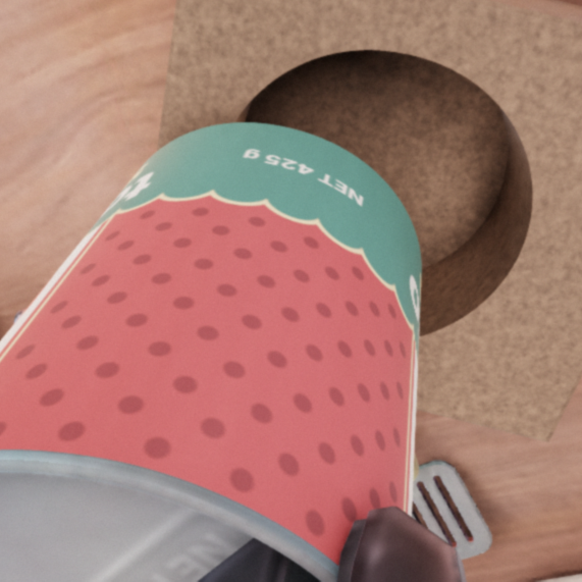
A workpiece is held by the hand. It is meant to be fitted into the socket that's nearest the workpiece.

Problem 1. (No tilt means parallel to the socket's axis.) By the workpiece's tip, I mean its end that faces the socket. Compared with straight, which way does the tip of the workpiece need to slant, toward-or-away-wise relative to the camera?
Away from the camera
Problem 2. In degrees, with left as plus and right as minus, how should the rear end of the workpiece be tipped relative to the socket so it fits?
-2.2°
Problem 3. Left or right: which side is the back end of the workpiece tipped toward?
Left
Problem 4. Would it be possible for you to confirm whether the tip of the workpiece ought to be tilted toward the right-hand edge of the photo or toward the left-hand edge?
It ought to be tilted toward the left-hand edge.
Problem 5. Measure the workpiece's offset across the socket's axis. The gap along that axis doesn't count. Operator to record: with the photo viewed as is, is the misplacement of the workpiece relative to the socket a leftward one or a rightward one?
Leftward
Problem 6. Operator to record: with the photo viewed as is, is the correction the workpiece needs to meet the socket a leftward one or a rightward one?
Rightward
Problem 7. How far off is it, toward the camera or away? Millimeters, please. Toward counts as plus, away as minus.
-14.2 mm
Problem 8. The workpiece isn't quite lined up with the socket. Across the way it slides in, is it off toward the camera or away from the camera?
away
